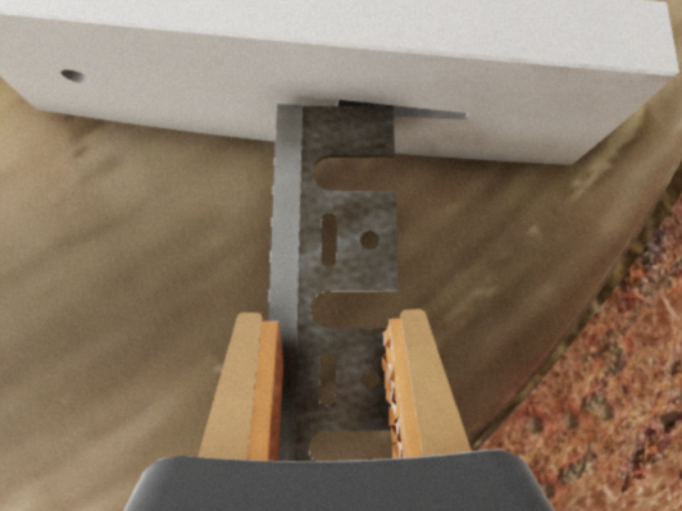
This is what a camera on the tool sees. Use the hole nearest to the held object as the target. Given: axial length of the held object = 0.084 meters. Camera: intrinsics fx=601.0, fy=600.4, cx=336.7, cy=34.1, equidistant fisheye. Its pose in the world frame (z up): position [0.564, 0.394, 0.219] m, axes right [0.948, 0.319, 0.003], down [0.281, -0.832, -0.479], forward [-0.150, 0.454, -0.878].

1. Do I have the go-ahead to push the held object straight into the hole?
No. Swing the held object's rear end 5° to the left, pivoting on its leading end. Move the held object 15 mm to the right and 6 mm further from the camera. Then guide it straight in.
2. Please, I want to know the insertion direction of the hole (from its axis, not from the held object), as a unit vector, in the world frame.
[-0.22, 0.97, 0.00]
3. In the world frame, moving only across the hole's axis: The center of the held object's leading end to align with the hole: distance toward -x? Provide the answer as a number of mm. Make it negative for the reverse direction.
-14
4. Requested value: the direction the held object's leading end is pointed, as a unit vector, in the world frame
[-0.31, 0.95, -0.01]
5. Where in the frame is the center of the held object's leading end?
(334, 107)
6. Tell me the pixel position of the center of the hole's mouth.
(402, 111)
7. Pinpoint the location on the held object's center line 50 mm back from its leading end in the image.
(332, 349)
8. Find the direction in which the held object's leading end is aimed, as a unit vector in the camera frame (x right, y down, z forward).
[0.01, -0.88, 0.48]
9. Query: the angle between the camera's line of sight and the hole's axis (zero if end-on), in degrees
68°
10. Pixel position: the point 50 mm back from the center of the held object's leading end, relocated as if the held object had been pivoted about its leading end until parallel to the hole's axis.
(308, 348)
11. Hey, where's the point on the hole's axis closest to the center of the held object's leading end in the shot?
(401, 122)
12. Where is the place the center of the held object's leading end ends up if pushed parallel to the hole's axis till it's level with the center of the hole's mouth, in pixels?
(335, 96)
